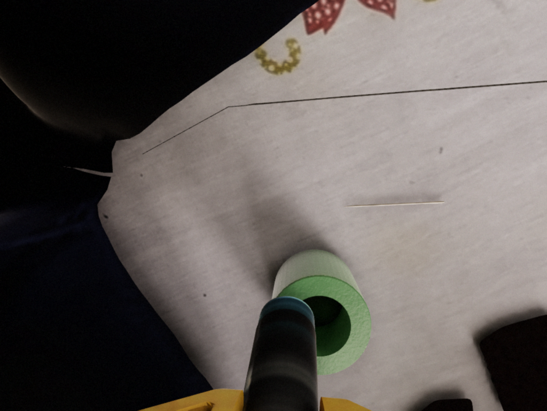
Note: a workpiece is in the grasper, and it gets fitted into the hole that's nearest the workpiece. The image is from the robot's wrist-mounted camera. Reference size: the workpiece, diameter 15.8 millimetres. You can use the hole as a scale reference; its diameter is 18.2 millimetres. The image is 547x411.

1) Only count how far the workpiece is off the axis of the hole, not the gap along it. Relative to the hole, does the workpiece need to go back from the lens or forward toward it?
Back from the lens, 5.6 mm.
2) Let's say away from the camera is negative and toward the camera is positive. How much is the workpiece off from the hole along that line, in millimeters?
+5.6 mm
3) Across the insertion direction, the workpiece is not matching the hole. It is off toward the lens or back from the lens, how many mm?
Toward the lens, 5.6 mm.
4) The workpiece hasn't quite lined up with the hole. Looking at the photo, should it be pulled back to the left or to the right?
It should be pulled back to the right.
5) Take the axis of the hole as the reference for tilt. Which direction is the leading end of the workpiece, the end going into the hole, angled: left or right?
right
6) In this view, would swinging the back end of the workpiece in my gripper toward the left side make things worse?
Yes
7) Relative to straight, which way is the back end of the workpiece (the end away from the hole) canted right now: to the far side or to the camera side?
Far side
